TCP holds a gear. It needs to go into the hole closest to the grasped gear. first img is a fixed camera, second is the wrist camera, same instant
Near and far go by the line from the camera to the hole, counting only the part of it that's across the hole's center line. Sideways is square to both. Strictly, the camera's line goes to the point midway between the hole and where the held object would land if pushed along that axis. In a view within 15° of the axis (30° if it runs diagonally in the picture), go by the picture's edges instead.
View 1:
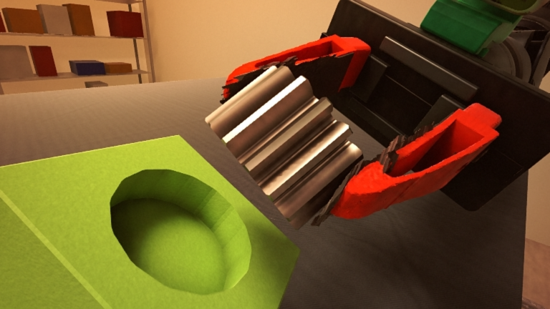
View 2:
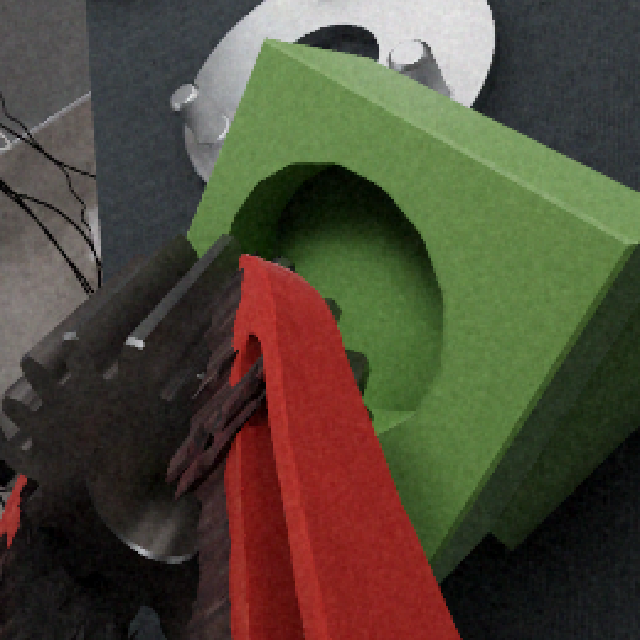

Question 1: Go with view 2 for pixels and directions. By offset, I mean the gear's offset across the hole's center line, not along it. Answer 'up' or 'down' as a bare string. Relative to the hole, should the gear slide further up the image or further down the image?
up

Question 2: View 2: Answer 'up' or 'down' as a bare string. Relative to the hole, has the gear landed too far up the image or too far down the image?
down

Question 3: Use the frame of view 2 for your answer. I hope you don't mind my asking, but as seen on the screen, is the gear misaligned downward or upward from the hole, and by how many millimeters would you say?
Downward, 6.2 mm

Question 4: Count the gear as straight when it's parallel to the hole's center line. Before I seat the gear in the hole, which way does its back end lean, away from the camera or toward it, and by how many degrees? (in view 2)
Toward the camera, by 11 degrees.

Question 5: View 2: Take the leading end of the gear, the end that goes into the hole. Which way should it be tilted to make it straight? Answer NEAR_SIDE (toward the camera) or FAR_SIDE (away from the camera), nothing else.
NEAR_SIDE

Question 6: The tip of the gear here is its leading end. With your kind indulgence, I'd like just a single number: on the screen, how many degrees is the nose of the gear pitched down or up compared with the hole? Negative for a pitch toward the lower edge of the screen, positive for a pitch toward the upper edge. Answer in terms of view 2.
+25°
